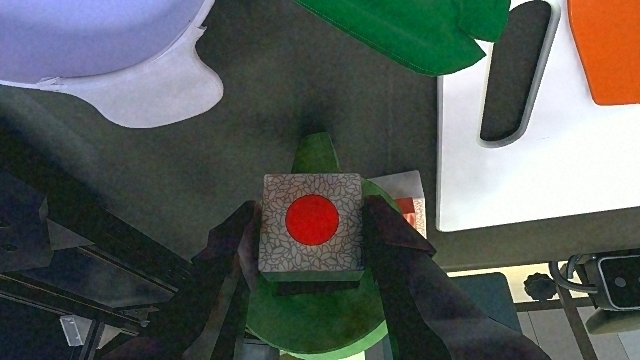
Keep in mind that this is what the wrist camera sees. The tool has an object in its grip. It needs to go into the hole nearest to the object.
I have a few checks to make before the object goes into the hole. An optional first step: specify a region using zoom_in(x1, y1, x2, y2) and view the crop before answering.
zoom_in(230, 130, 420, 320)
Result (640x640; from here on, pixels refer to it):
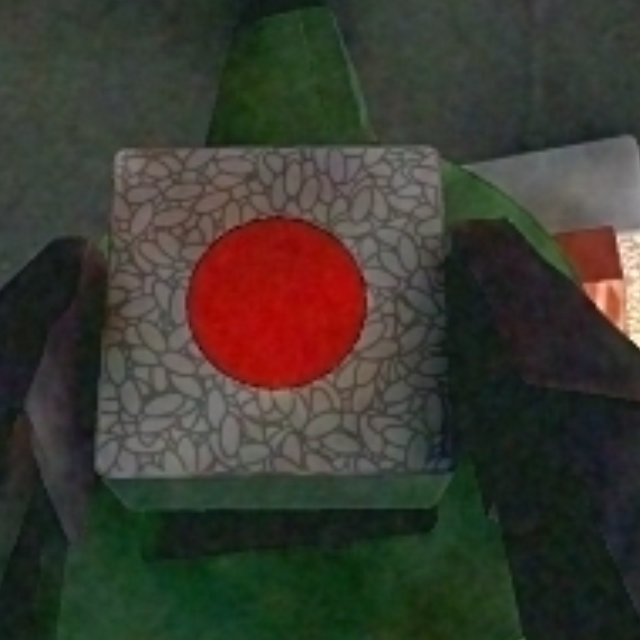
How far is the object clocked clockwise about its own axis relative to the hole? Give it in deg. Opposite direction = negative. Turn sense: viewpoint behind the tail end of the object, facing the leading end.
2
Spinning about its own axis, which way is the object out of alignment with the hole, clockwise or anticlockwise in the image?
It's out clockwise.
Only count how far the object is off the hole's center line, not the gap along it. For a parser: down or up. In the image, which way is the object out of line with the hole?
up
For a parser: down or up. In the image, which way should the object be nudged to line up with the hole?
down
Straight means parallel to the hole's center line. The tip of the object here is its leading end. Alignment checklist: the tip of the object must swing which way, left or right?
right
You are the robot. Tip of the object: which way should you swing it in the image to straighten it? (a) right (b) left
a
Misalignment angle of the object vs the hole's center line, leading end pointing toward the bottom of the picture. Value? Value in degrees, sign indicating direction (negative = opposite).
-10
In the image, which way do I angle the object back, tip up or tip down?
Tip down
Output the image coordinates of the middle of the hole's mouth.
(283, 402)
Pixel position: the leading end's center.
(281, 355)
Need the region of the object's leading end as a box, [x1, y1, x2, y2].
[122, 214, 440, 511]
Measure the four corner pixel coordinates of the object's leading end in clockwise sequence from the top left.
(138, 217), (424, 214), (440, 509), (122, 511)
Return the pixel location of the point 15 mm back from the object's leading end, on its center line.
(277, 316)
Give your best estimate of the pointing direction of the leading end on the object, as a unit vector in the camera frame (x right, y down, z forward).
[0.01, 0.42, 0.91]
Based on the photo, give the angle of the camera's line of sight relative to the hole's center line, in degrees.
29°
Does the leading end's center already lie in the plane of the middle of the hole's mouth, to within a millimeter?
no
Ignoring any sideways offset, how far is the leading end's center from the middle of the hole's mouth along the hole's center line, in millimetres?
11.6 mm
